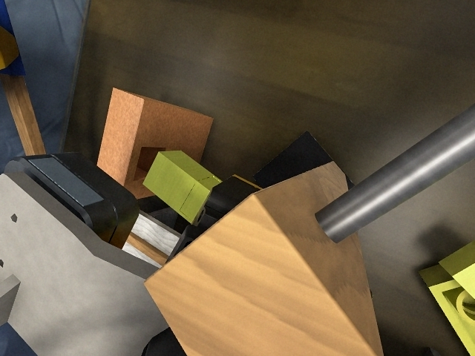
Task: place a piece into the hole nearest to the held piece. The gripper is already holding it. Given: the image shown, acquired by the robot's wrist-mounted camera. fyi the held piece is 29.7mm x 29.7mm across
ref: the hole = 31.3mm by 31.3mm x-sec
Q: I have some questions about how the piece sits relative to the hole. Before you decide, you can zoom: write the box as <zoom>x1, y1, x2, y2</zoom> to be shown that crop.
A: <zoom>60, 70, 230, 240</zoom>
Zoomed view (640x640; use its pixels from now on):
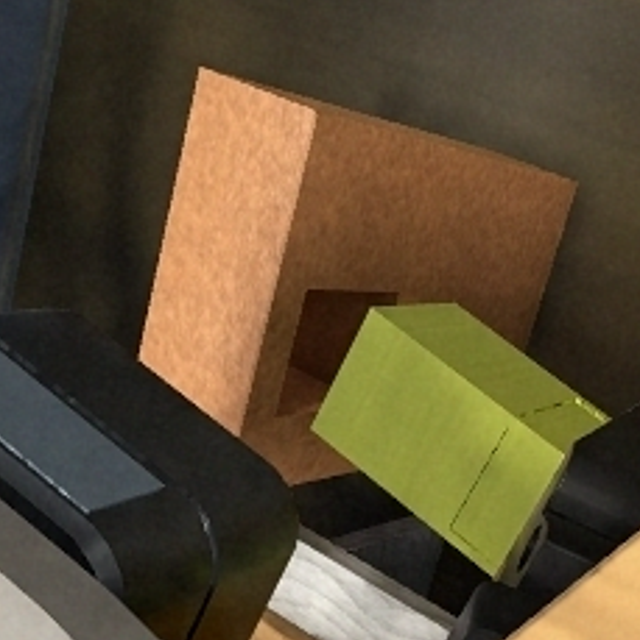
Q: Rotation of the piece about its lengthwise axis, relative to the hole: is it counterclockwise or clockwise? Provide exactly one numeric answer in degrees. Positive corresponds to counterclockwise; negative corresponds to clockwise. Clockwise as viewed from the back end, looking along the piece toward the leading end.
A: 0.6
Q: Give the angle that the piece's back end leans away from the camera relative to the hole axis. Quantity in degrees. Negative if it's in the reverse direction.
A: 8.3
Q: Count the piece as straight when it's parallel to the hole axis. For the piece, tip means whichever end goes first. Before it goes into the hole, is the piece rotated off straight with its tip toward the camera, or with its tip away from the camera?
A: It's rotated with its tip toward the camera.
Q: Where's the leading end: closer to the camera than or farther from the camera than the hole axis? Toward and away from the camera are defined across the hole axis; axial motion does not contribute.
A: closer
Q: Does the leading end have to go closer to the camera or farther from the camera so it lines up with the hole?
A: farther
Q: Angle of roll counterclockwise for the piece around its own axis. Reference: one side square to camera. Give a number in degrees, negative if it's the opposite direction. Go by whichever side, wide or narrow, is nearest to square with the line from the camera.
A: 26.5
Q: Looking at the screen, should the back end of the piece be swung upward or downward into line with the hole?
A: upward
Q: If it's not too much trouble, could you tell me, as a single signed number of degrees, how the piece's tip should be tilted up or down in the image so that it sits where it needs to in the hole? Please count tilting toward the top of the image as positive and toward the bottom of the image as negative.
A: -11.0°
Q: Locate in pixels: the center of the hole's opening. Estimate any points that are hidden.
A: [339, 351]
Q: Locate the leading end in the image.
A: [386, 362]
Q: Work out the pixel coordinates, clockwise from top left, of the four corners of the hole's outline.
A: [306, 289], [399, 292], [367, 405], [274, 417]
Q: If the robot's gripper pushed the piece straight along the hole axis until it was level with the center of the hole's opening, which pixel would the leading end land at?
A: [296, 319]
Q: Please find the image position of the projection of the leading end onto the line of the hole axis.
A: [424, 393]
